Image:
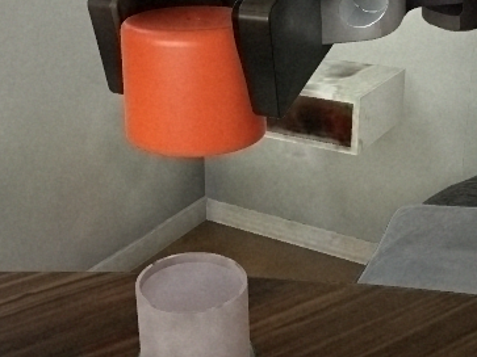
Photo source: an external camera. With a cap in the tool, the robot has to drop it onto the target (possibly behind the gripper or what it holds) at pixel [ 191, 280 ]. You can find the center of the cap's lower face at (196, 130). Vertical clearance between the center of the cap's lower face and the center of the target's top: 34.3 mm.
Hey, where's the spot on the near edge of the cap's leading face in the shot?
(198, 157)

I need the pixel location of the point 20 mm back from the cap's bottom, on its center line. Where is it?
(193, 26)

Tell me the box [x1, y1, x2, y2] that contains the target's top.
[135, 252, 247, 313]

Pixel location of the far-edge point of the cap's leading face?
(194, 109)

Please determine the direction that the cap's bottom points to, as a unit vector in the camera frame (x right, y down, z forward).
[0.02, 0.95, 0.31]

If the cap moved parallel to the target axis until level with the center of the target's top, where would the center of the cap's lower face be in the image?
(204, 288)

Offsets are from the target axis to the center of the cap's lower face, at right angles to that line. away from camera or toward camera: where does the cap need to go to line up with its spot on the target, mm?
away from camera, 3.4 mm

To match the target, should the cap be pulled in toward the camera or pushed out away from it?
Pushed out
